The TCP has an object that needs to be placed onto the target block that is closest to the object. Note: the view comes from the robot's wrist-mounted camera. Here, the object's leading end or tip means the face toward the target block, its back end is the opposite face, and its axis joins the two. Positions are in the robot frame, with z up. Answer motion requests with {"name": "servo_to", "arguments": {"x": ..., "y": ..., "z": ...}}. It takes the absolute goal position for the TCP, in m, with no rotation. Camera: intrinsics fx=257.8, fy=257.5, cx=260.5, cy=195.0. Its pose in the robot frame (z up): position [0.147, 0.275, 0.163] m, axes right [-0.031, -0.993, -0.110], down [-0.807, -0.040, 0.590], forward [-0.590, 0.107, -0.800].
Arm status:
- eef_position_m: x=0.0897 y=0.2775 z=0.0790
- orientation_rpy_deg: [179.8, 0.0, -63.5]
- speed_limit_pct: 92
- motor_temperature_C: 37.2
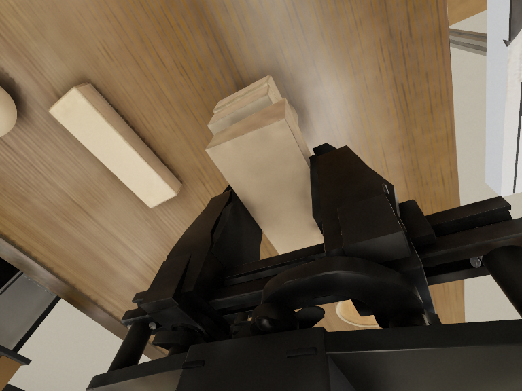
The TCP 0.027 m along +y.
{"name": "servo_to", "arguments": {"x": 0.0897, "y": 0.3045, "z": 0.0790}}

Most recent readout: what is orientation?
[179.8, 0.0, -63.5]
